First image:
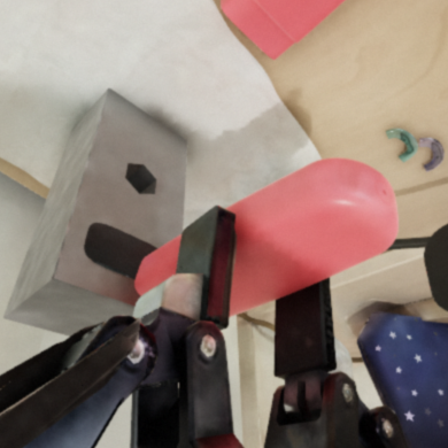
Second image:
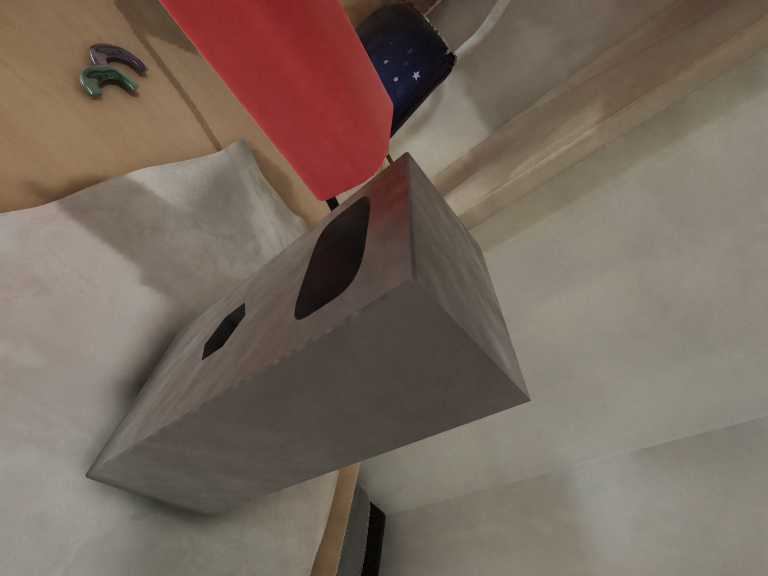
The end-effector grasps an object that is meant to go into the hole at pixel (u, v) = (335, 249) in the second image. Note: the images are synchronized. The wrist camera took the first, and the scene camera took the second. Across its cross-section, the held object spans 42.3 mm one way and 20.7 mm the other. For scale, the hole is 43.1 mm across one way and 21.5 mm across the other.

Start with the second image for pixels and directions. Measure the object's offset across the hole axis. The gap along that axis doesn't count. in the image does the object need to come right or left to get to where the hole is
left
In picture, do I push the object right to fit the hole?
No
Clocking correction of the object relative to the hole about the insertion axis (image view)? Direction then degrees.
CCW 7 deg
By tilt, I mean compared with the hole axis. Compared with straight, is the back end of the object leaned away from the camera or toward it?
Toward the camera
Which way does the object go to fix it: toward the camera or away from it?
Toward the camera, 13 mm.
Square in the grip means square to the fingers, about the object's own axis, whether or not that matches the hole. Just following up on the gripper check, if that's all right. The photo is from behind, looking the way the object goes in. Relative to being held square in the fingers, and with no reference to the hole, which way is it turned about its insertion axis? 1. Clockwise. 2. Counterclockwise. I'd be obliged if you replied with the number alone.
1
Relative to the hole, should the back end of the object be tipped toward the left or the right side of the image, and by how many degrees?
Toward the left side, 6 degrees
